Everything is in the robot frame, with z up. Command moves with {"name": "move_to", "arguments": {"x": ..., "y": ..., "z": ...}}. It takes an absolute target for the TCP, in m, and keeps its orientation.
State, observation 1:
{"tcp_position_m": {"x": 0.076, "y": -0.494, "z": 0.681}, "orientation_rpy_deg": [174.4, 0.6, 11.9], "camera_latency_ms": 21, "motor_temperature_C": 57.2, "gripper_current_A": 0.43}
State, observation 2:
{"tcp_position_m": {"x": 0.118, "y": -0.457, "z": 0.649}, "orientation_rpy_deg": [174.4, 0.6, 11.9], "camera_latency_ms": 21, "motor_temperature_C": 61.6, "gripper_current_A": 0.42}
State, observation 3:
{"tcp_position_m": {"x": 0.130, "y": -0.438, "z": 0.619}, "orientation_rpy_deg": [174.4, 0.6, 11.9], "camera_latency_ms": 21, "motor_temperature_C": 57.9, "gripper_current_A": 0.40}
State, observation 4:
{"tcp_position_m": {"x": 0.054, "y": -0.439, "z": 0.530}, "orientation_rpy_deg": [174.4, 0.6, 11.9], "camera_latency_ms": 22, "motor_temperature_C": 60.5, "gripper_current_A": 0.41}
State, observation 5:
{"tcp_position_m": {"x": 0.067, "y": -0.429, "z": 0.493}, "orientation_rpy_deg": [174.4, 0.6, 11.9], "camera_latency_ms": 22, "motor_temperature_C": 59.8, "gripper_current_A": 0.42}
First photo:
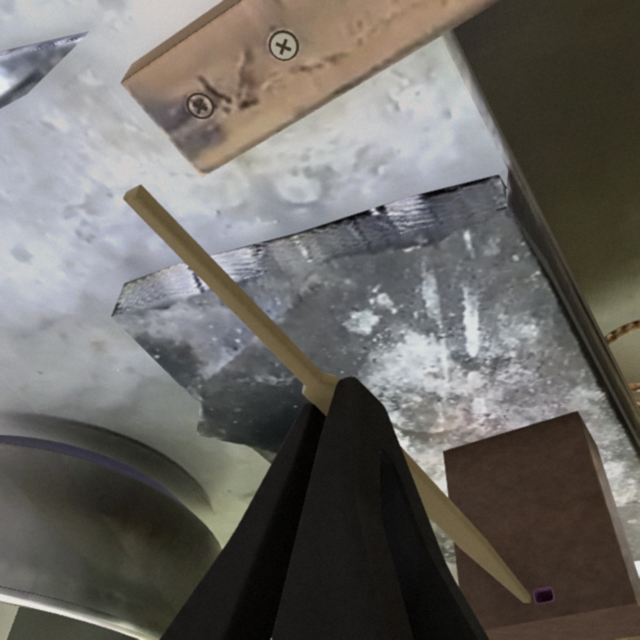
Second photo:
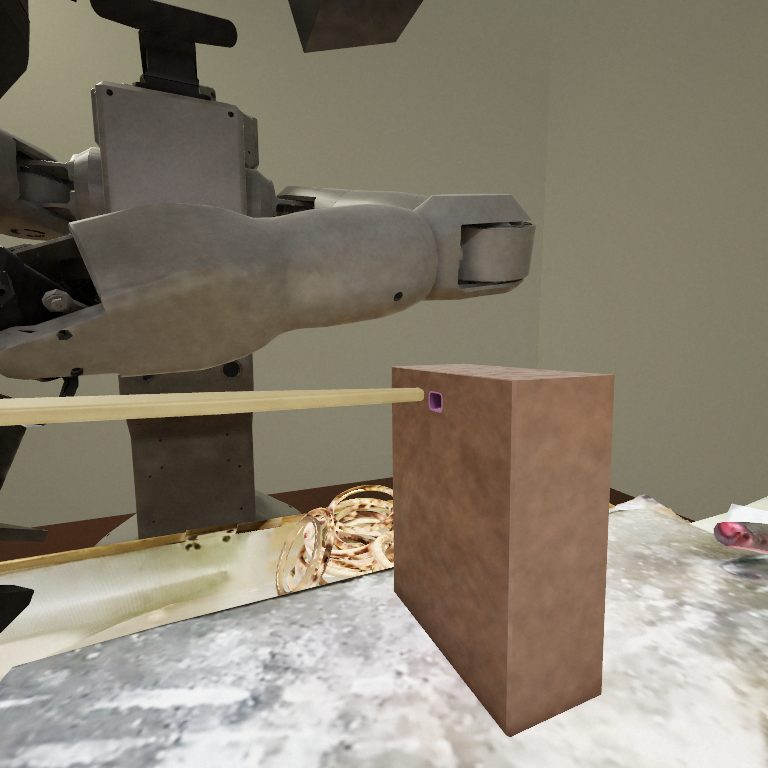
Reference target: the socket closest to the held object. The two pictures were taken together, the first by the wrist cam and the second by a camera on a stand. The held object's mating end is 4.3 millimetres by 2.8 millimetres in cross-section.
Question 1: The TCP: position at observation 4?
{"x": 0.054, "y": -0.439, "z": 0.530}
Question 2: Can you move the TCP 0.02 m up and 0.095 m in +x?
{"name": "move_to", "arguments": {"x": 0.162, "y": -0.429, "z": 0.513}}
